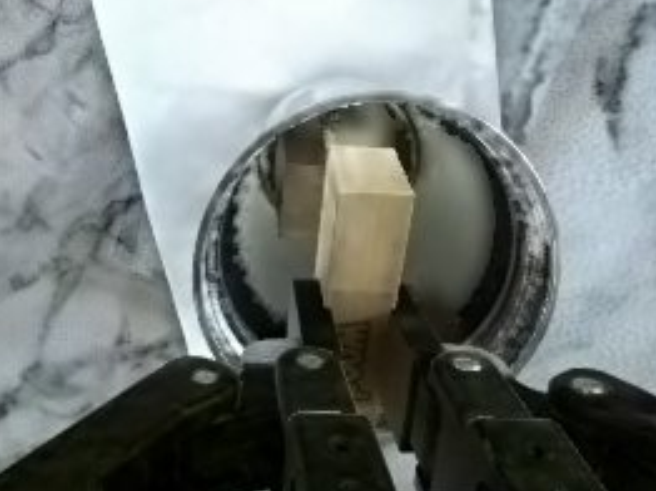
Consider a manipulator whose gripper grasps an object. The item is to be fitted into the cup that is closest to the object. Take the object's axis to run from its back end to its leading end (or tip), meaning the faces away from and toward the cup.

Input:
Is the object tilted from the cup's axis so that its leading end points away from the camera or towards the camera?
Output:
Towards
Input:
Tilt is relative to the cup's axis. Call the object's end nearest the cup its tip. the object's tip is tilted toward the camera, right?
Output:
yes
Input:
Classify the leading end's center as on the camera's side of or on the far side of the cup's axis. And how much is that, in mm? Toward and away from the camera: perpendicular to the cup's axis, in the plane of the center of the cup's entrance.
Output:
5.5 mm to the camera's side
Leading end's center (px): (343, 288)
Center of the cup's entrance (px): (373, 282)
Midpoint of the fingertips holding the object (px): (343, 319)
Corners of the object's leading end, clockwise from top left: (328, 144), (394, 147), (355, 407), (300, 404)
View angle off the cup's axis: 26°
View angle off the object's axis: 32°
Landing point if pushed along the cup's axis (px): (339, 270)
